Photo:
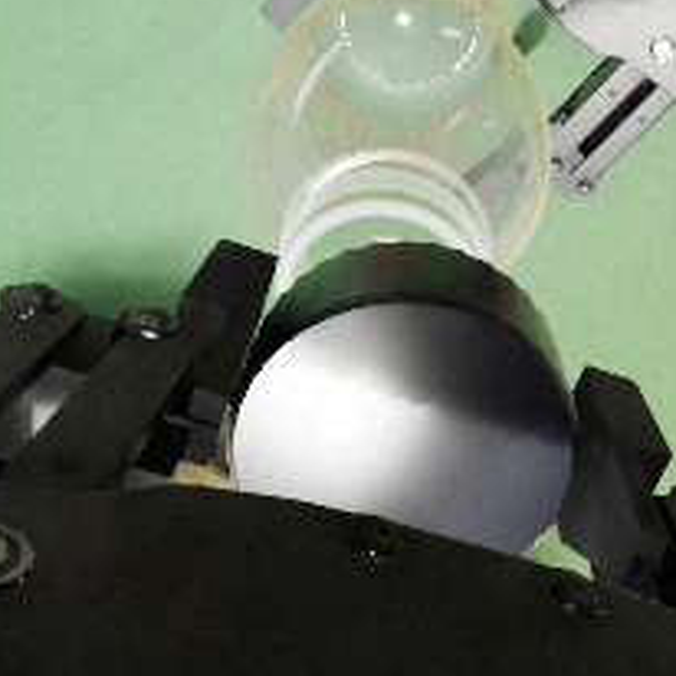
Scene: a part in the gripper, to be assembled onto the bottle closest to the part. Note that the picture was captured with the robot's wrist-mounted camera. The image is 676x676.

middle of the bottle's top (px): (381, 303)
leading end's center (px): (406, 389)
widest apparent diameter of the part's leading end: 314 px
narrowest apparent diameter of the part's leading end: 280 px
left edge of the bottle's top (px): (272, 294)
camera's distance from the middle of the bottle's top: 16.2 cm
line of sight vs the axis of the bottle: 27°
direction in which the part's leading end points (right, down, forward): [-0.06, -0.42, 0.91]
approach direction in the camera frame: [-0.04, -0.50, 0.87]
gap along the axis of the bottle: 31.5 mm
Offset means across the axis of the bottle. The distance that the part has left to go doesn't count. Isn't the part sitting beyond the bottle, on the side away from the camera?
No
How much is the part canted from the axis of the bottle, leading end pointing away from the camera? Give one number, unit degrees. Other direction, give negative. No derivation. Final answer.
5
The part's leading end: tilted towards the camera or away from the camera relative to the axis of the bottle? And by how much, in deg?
5° away
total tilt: 6°
